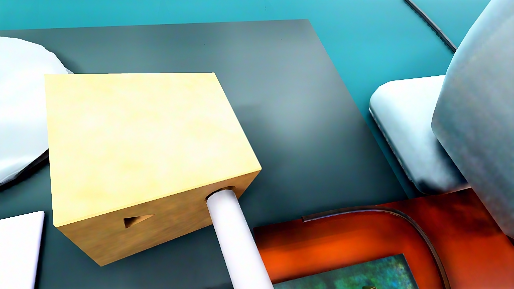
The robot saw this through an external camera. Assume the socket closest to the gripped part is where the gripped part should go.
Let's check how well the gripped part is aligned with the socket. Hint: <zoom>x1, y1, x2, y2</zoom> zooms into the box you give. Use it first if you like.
<zoom>140, 129, 300, 289</zoom>
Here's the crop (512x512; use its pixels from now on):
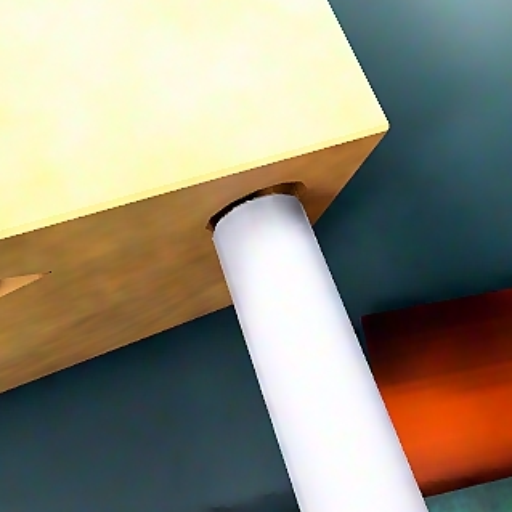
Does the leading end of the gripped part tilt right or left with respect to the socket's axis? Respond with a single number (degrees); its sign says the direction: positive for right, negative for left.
1
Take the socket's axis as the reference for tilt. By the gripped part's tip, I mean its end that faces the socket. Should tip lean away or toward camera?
toward
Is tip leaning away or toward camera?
away
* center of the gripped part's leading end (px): [256, 216]
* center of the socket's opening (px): [257, 207]
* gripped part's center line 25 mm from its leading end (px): [345, 460]
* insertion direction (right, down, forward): [-0.42, -0.82, 0.40]
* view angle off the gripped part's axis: 65°
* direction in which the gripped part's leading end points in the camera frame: [-0.40, -0.74, 0.54]
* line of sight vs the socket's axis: 74°
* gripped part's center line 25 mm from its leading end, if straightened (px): [351, 459]
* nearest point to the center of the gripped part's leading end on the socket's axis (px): [260, 215]
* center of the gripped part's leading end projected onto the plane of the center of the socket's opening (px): [253, 208]
